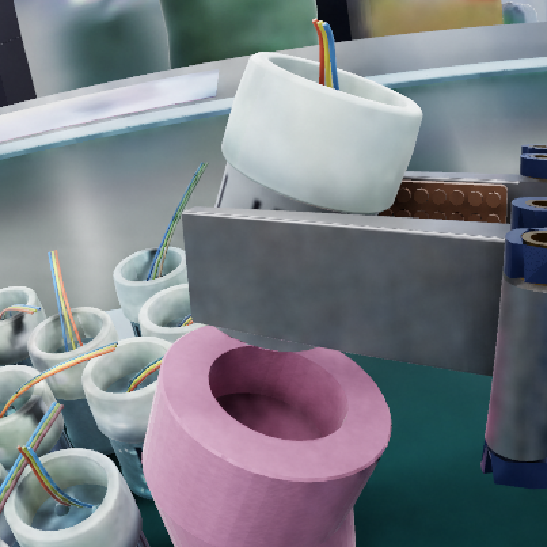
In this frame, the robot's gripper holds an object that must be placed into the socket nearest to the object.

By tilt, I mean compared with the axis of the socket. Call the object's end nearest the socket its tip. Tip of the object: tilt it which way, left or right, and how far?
1.6° to the right

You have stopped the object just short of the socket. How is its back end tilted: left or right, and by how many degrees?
Right, 1.6°

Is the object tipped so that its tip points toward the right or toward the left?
Its tip points toward the left.

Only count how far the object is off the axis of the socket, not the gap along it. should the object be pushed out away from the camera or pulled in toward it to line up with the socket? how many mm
pulled in toward the camera, 1.1 mm

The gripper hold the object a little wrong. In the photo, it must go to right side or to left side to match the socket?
Right side

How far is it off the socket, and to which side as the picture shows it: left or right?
9.9 mm to the left
